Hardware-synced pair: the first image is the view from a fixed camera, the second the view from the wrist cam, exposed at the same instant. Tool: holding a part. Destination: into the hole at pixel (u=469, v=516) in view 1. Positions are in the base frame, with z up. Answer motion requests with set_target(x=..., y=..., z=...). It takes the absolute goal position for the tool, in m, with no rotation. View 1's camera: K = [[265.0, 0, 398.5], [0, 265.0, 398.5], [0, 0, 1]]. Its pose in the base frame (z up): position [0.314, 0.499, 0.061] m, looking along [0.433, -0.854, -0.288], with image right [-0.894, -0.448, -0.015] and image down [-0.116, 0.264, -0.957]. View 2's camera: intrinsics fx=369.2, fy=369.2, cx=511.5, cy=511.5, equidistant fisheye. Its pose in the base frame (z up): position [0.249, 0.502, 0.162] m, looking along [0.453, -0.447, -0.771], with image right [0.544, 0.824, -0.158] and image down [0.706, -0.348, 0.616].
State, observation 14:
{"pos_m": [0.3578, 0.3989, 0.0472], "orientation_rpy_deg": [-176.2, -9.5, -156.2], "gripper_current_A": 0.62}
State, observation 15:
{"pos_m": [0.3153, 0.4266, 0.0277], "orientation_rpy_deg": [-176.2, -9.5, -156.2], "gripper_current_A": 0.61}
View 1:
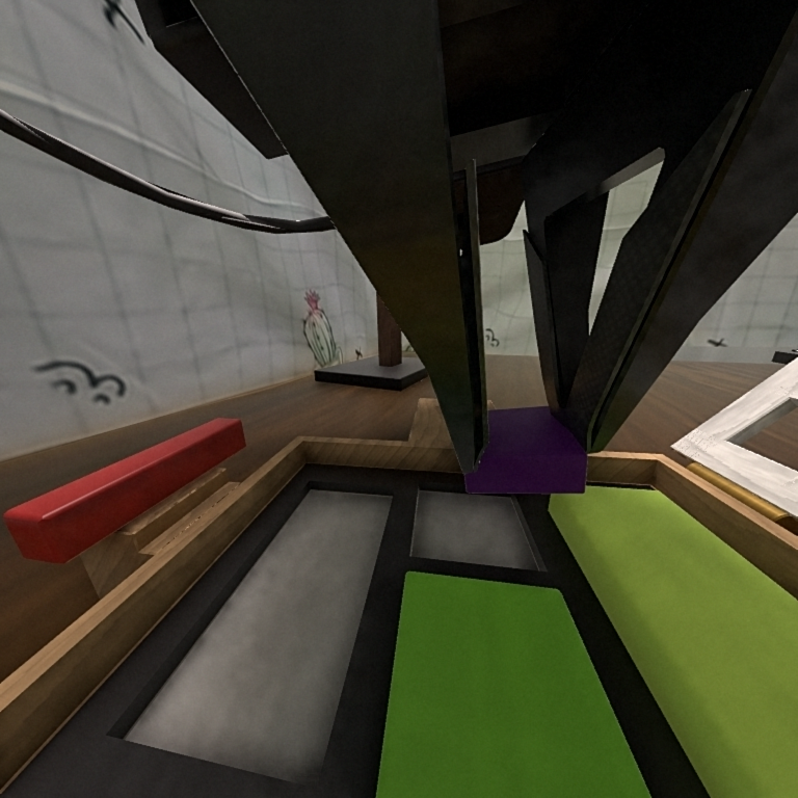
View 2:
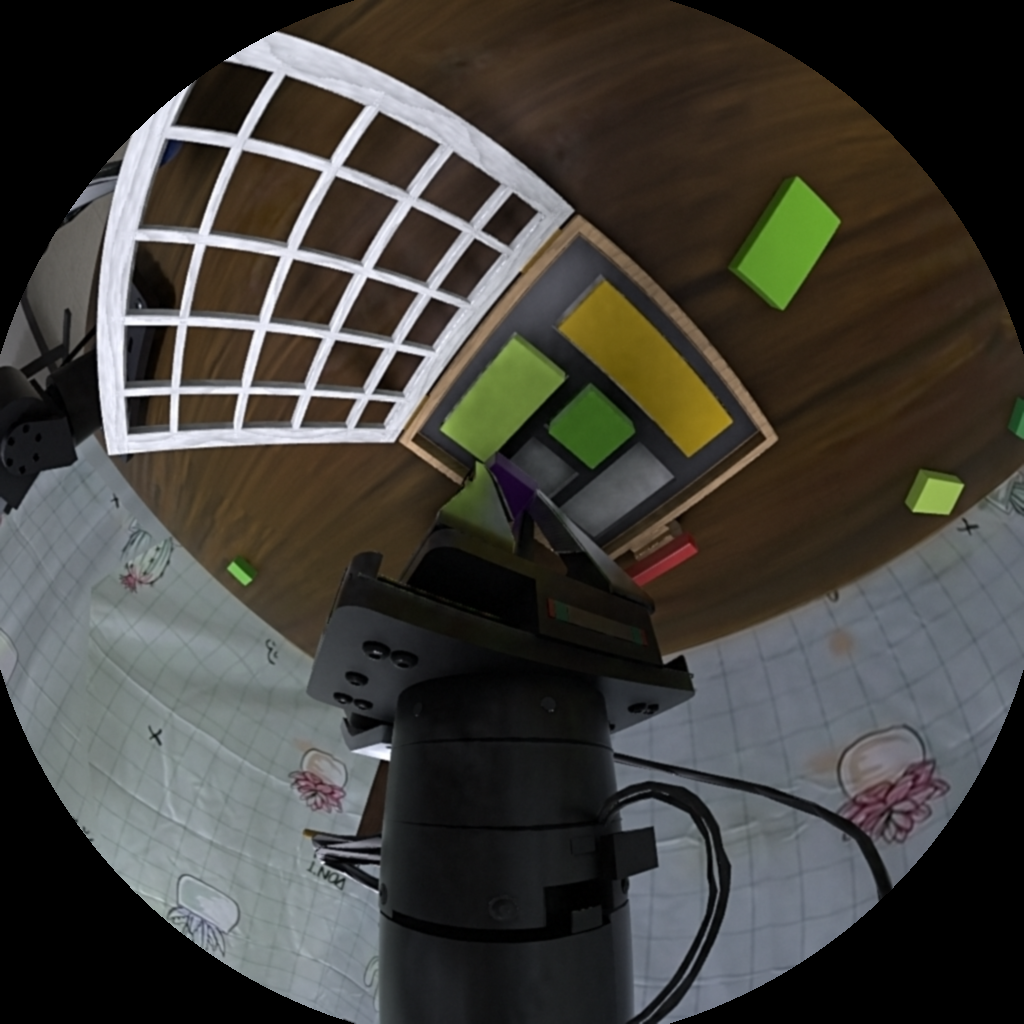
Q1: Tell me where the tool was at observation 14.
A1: [0.3578, 0.3989, 0.0472]

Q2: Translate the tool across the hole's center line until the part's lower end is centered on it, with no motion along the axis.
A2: set_target(x=0.3244, y=0.4408, z=0.0277)
